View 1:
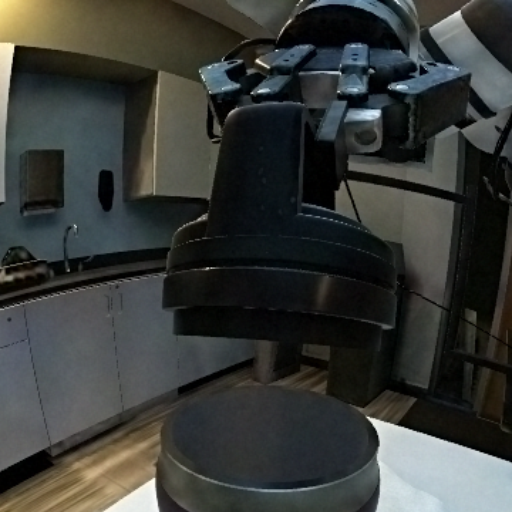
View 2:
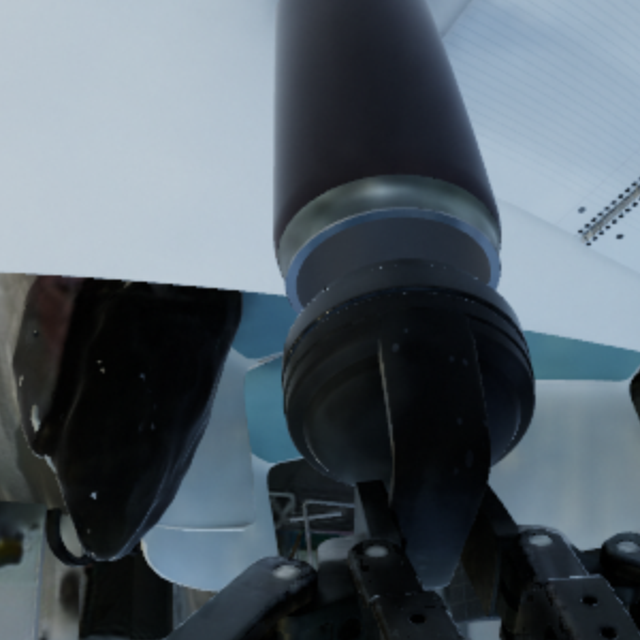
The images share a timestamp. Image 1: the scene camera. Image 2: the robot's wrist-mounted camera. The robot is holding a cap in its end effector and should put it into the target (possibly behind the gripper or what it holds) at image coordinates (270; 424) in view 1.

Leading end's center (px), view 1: [276, 339]
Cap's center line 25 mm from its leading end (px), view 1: [282, 267]
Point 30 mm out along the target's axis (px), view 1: [273, 342]
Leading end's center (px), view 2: [402, 345]
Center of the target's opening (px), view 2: [394, 284]
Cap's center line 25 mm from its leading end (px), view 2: [410, 402]
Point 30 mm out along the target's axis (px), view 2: [403, 355]
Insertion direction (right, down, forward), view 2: [-0.03, -0.91, 0.41]
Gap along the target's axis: 29.6 mm
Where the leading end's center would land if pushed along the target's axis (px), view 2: [393, 275]
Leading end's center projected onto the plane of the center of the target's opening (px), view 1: [272, 418]
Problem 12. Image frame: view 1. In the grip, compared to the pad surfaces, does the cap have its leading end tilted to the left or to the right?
Right
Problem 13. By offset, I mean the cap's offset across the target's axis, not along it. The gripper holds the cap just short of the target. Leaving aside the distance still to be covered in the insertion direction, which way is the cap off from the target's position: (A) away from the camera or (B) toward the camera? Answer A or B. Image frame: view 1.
A
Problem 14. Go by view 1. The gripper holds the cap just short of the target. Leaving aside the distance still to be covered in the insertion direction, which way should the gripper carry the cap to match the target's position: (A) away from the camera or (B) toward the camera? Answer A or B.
B
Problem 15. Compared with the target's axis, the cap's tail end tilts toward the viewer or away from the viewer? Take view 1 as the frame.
Away
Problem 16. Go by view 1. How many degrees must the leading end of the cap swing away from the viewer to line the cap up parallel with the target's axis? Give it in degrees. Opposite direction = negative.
14
